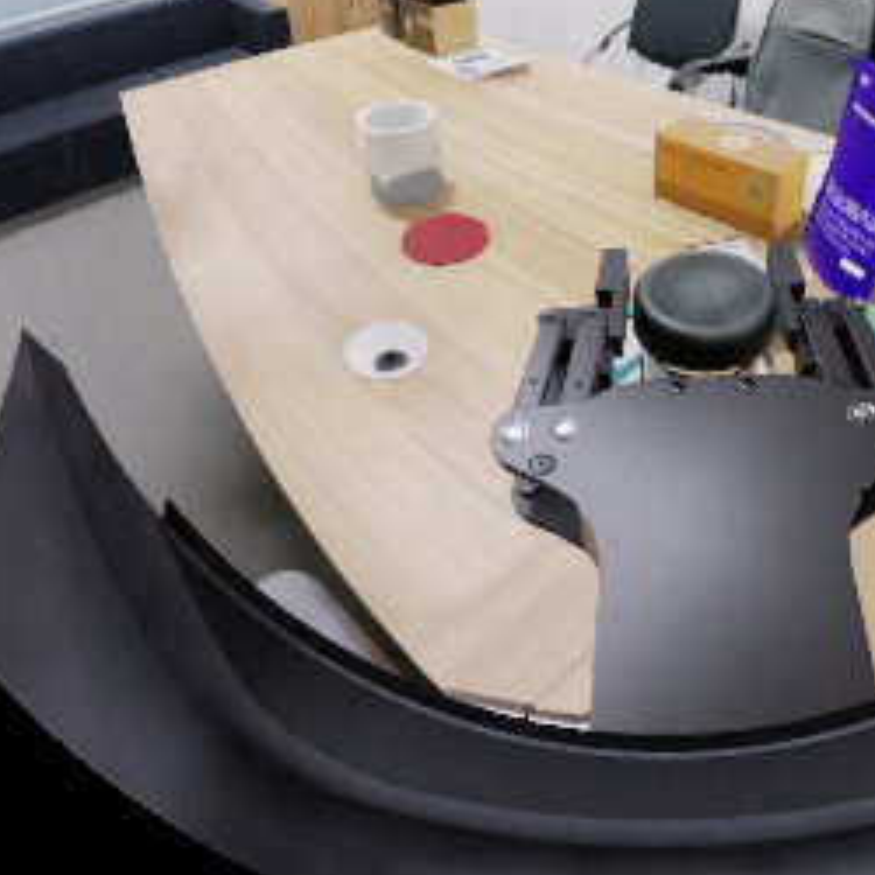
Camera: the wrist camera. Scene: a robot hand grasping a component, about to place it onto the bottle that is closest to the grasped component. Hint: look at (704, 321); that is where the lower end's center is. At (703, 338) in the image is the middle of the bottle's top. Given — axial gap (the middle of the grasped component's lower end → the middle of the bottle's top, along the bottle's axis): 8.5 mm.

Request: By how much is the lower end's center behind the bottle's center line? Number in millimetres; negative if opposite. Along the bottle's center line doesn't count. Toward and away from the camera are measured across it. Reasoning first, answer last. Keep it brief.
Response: Lower end at (704, 321), bottle at (703, 338)
Gap along the axis ≈ 8.5 mm
Pushed straight on, it lands at (702, 342)
Its miss has a component of 3.4 px toward the viewer
Scale that way ≈ 2.26 px/mm
Offset = 3.4 / 2.26 = 1.5 mm
Answer: -1.5
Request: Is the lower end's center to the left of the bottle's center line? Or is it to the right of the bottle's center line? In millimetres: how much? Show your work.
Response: Lower end at (704, 321), bottle at (703, 338)
Gap along the axis ≈ 8.5 mm
Pushed straight on, it lands at (702, 342)
Its miss has a component of 1.0 px to the left
Scale that way ≈ 3.39 px/mm
Offset = 1.0 / 3.39 = 0.3 mm
Answer: 0.3 mm left
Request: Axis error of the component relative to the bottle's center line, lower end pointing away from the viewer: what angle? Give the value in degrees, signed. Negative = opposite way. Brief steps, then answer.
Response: Lower end at (704, 321)
10 mm back along its center line: (706, 295)
If it were straight, that would be at (706, 295)
The difference has a component of 0.6 px toward the viewer
At about 2.24 px/mm, that's 0.6 / 2.24 = 0.3 mm
Its tail end leans asin(0.3 / 10) = 2° that way, so its lower end points away from the viewer
Answer: 2
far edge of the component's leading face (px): (707, 276)
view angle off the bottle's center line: 47°
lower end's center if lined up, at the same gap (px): (705, 318)
